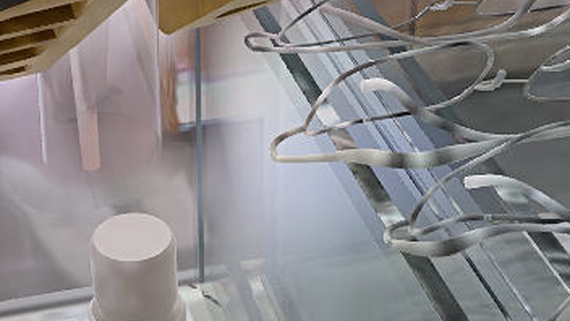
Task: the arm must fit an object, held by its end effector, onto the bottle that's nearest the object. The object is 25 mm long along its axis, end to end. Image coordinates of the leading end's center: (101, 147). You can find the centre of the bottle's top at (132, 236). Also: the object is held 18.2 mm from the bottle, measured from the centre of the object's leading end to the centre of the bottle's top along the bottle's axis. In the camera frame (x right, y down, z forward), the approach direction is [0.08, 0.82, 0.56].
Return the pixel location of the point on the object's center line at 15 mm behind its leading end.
(97, 54)
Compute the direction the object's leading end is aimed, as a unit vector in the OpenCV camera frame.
[0.06, 0.79, 0.61]
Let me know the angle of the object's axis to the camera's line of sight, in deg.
53°
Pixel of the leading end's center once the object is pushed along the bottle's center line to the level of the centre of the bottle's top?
(110, 251)
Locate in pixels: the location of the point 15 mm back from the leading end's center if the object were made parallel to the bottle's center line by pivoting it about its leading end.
(94, 50)
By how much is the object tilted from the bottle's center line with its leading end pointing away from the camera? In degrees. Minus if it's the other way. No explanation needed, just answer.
4
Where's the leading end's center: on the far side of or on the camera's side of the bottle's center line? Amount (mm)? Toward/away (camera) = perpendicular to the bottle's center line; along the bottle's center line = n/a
Camera's side, 3.2 mm
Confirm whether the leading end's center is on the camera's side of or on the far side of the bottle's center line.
Camera's side
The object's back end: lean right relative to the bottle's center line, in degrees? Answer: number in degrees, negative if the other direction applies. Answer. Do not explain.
1
